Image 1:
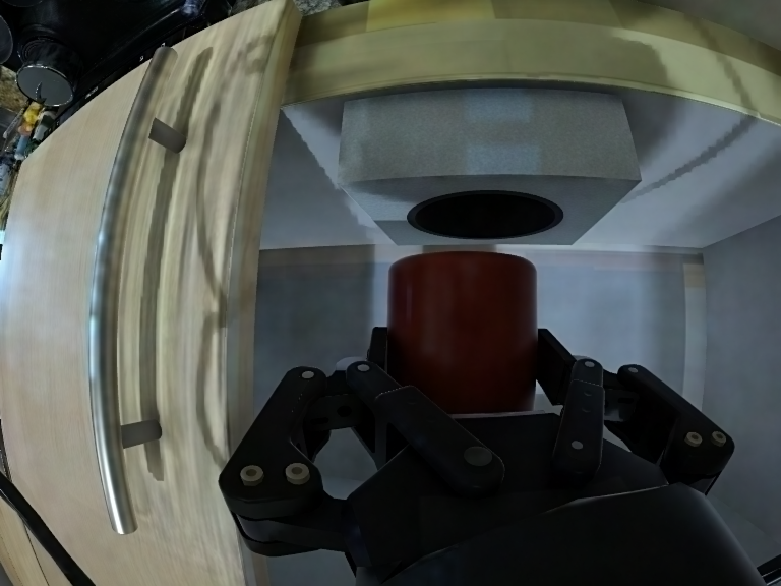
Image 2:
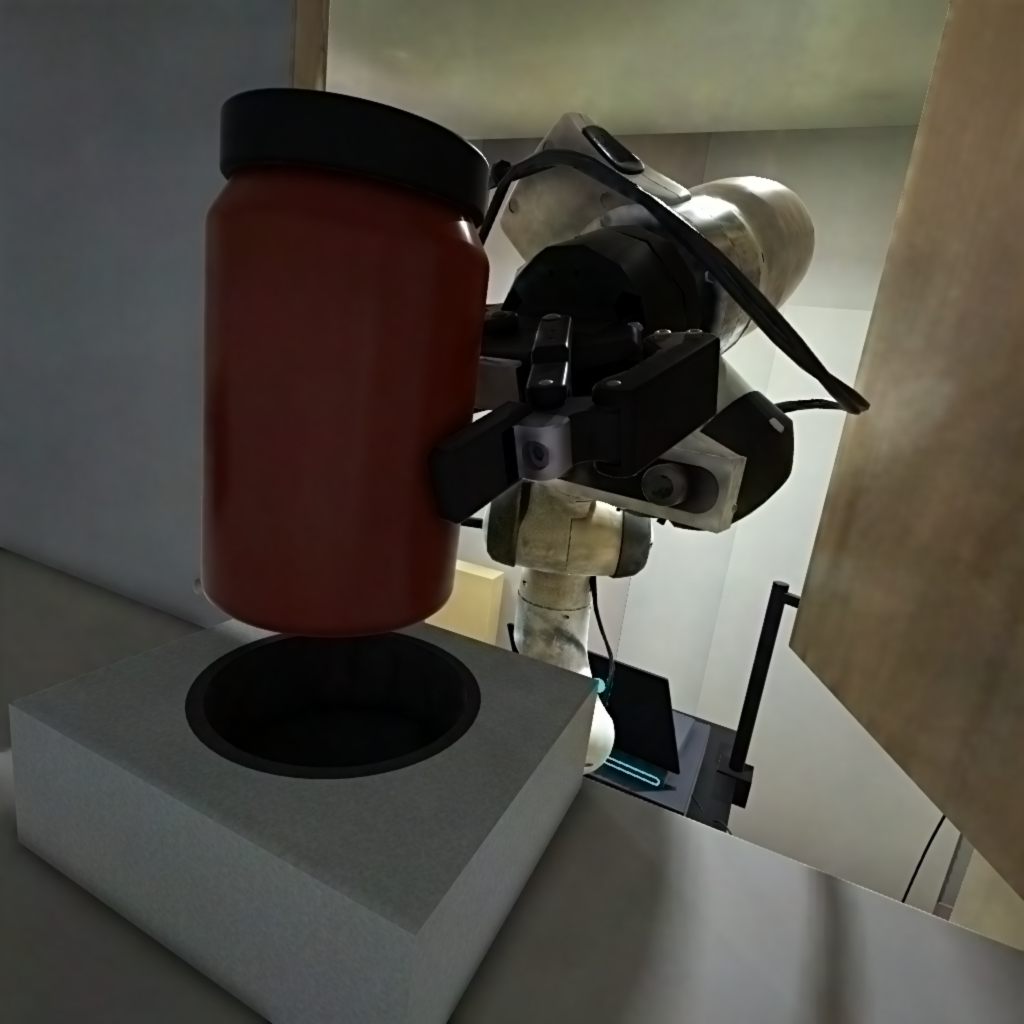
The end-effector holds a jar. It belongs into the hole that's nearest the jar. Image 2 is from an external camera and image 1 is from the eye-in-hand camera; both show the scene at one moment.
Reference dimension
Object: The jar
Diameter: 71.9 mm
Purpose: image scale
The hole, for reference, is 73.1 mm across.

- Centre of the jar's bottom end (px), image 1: (462, 264)
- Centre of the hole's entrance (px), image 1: (485, 220)
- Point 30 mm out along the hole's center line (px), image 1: (486, 277)
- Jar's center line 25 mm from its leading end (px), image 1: (462, 316)
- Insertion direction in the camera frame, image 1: [0.03, -1.00, 0.10]
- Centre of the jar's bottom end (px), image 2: (333, 589)
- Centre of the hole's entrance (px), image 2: (342, 686)
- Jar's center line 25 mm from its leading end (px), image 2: (338, 510)
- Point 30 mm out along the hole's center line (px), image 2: (349, 591)
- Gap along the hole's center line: 24.9 mm
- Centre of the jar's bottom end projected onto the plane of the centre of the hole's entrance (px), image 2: (328, 664)
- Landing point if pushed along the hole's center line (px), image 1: (461, 215)
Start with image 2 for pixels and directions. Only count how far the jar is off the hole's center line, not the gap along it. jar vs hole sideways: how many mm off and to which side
4.5 mm, left
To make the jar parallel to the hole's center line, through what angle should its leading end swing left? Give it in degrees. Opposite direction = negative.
0
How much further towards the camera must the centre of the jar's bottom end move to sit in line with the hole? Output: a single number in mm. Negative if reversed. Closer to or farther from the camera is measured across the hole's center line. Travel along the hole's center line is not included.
+13.6
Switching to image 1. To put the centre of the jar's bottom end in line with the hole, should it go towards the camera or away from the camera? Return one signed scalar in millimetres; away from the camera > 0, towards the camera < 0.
+7.8
